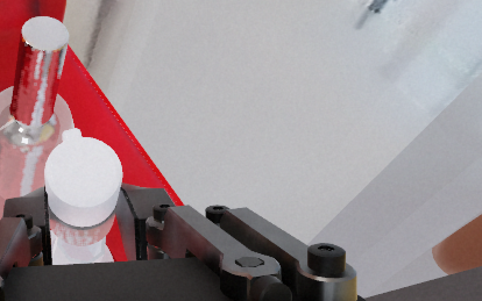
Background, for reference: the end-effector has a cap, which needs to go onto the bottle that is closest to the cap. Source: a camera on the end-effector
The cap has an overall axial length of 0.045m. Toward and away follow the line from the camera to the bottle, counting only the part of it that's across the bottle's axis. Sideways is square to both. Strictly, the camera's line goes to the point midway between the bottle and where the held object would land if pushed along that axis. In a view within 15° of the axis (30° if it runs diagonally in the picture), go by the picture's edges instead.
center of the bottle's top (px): [81, 240]
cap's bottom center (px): [80, 213]
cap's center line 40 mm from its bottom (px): [83, 176]
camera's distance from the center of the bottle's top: 26.0 cm
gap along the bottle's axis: 21 mm
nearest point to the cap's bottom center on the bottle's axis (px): [91, 215]
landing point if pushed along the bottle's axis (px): [71, 238]

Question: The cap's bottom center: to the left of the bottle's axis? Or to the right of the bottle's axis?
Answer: left

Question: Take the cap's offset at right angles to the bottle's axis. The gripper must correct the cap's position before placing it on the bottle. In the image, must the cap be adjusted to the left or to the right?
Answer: To the right

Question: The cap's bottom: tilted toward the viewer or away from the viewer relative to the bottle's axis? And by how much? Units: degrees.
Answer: away, 13 deg

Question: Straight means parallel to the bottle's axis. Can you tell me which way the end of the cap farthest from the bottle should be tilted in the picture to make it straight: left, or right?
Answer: Right
